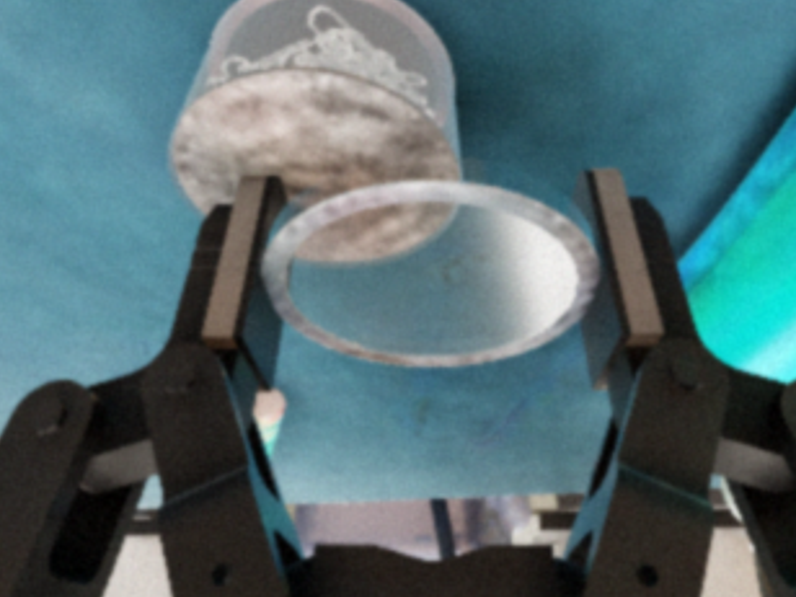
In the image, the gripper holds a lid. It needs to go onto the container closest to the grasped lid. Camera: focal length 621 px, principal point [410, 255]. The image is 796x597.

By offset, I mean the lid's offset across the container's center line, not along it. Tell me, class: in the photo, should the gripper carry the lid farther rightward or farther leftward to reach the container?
It should carry it farther leftward.
